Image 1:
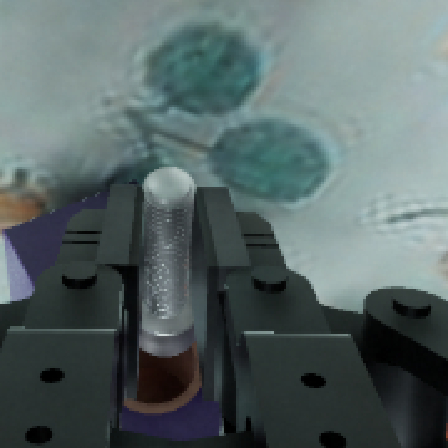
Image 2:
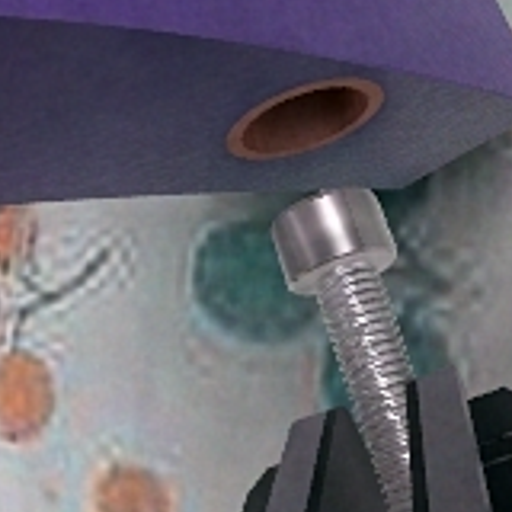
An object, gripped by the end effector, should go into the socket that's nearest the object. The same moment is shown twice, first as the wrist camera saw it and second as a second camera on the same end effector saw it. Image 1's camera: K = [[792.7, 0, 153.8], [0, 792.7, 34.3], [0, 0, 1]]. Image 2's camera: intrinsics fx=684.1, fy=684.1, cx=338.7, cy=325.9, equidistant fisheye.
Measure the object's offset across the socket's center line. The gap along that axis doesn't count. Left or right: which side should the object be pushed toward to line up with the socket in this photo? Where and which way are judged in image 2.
right

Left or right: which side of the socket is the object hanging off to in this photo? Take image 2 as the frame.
left

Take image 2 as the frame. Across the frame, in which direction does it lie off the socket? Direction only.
left

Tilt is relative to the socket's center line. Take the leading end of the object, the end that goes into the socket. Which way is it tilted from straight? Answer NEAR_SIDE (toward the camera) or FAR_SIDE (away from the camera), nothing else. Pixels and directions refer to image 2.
FAR_SIDE
